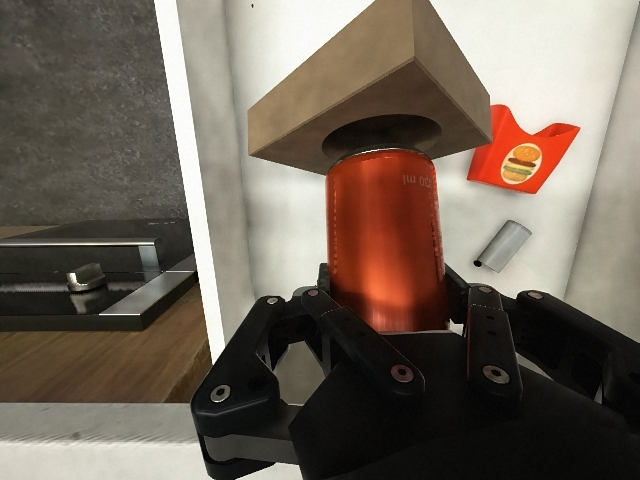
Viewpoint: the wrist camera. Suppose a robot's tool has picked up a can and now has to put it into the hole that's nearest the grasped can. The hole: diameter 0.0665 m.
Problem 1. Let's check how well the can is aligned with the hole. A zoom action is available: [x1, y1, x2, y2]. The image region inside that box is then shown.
[240, 40, 560, 360]
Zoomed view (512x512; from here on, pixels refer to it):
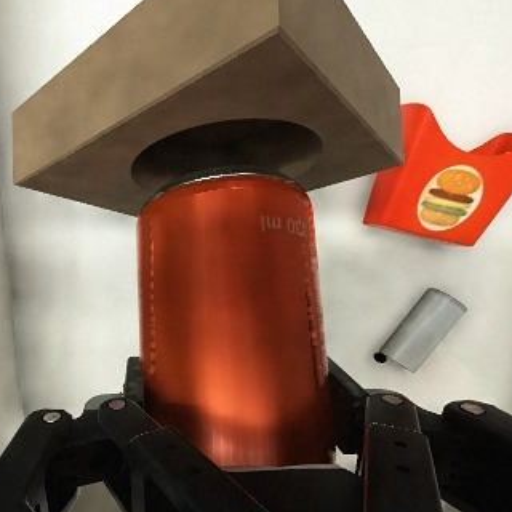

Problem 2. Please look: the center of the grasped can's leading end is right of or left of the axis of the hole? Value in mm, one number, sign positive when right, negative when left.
-1.7

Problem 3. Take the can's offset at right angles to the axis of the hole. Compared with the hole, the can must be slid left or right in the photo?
Right

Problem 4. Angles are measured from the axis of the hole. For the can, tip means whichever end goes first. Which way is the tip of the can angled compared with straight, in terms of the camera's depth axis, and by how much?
Away from the camera, 5°

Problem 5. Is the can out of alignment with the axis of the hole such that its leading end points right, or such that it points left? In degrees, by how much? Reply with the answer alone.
Left, 1 degree

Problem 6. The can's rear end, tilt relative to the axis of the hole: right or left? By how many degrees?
Right, 1 degree

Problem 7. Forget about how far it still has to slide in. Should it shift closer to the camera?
Yes

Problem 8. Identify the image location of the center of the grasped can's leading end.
(218, 198)

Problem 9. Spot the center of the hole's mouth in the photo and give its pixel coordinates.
(221, 167)

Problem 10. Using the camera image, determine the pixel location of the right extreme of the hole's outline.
(320, 155)

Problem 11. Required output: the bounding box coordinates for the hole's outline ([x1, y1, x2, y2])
[130, 118, 322, 199]

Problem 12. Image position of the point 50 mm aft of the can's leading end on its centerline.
(226, 324)

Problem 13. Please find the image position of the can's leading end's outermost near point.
(216, 163)

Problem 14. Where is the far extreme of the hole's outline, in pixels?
(222, 198)

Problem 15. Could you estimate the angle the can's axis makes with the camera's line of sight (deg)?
66 degrees

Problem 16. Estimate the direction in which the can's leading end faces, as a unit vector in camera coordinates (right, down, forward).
[-0.03, -0.99, 0.14]

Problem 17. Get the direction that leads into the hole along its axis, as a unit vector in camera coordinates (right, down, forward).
[-0.03, -1.00, 0.05]

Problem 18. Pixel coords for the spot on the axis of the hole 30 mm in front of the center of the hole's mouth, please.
(225, 249)

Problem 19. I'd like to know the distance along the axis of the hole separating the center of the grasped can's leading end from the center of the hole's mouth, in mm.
6.9 mm

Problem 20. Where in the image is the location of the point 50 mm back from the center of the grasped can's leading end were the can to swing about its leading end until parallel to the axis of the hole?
(223, 325)

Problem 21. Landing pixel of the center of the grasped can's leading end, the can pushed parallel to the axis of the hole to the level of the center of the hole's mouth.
(217, 180)

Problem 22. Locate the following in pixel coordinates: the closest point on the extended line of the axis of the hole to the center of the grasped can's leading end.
(222, 186)
